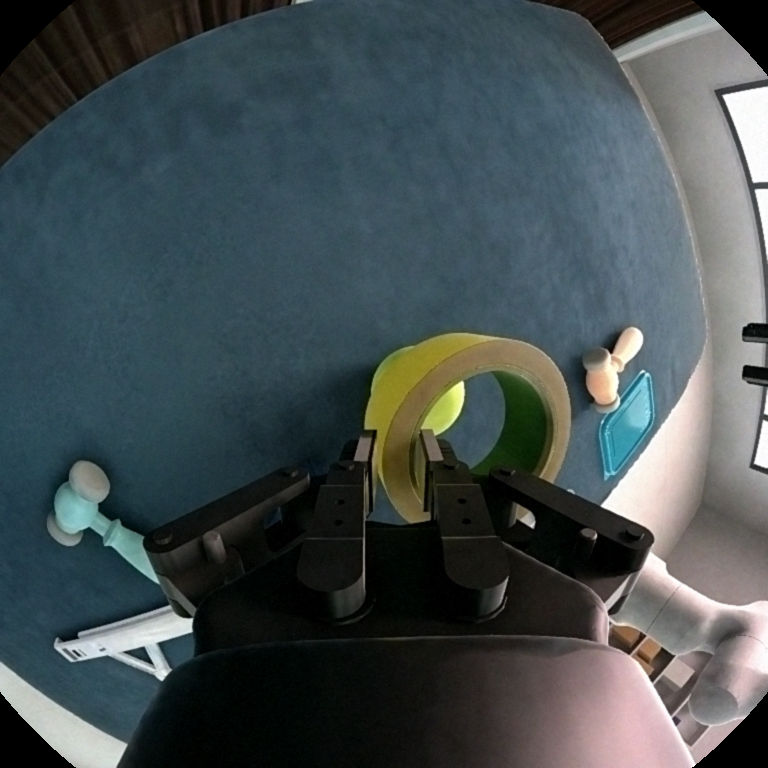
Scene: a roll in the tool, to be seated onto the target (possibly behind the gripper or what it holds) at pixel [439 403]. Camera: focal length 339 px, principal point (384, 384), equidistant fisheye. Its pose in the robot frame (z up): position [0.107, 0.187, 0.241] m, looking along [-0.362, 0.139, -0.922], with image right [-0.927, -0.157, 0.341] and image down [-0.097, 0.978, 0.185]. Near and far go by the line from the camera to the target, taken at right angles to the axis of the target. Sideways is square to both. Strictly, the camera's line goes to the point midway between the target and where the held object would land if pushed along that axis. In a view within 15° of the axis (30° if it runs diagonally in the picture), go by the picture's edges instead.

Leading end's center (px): (451, 419)
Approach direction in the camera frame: [-0.34, -0.19, 0.92]
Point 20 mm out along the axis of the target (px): (457, 411)
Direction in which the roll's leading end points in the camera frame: [-0.20, -0.19, 0.96]
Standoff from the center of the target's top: 11.2 mm
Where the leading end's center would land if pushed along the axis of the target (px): (442, 414)
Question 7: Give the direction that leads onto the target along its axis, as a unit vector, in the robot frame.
[0.00, 0.00, -1.00]
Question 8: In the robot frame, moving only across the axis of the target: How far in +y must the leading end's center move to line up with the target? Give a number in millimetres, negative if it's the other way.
-7.1
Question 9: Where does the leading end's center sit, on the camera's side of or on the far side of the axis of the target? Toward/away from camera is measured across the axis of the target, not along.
Far side
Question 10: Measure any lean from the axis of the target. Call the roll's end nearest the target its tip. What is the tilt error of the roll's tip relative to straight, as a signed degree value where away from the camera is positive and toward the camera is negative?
+7°
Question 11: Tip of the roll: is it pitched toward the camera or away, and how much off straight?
Away, 7°
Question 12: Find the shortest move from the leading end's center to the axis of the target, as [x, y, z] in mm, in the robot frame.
[3.2, -7.1, 0.0]
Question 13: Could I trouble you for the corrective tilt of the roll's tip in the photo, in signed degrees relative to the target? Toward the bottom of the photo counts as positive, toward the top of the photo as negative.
+4°
